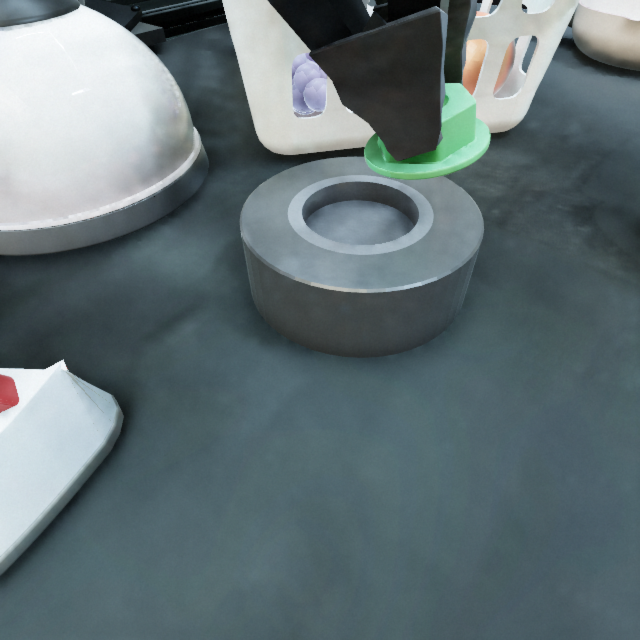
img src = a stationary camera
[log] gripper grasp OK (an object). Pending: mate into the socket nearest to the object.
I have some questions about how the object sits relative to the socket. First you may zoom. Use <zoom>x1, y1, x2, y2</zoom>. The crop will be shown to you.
<zoom>250, 30, 610, 390</zoom>
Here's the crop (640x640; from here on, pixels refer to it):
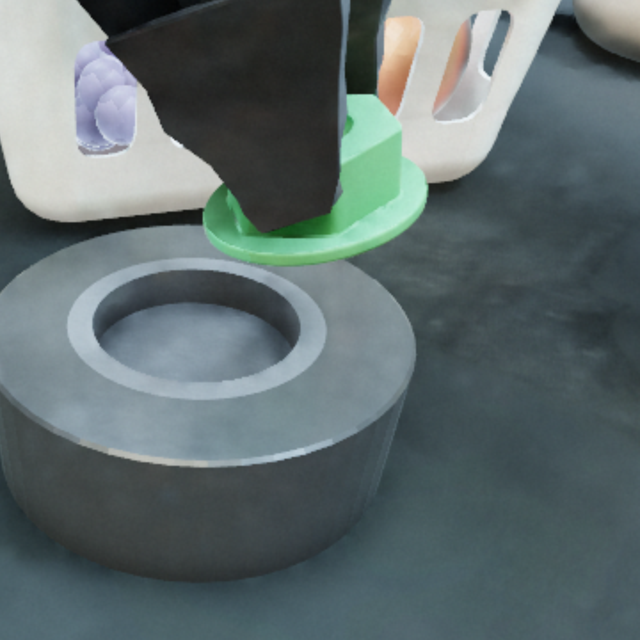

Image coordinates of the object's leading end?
(311, 209)

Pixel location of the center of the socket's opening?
(195, 320)

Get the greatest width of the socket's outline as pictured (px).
208 px

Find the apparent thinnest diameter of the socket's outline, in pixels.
113 px

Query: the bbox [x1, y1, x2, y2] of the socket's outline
[92, 269, 300, 382]

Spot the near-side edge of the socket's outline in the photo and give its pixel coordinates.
(184, 381)

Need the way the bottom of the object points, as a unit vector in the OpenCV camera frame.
[0.22, 0.66, 0.71]

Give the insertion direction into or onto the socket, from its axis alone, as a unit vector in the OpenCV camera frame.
[0.02, 0.69, 0.72]

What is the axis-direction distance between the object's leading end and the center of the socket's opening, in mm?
22.1 mm

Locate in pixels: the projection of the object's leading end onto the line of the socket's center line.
(202, 201)

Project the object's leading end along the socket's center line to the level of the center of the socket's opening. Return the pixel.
(291, 329)

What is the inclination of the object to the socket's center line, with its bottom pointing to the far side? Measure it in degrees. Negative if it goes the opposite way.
3

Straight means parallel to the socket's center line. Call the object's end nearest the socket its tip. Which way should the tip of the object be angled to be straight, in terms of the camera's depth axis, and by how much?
Toward the camera, 3°

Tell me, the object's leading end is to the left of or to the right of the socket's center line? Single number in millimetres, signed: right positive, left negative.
17.5

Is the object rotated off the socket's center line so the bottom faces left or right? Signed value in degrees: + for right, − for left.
11

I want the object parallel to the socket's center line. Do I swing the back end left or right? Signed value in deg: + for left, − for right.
-11
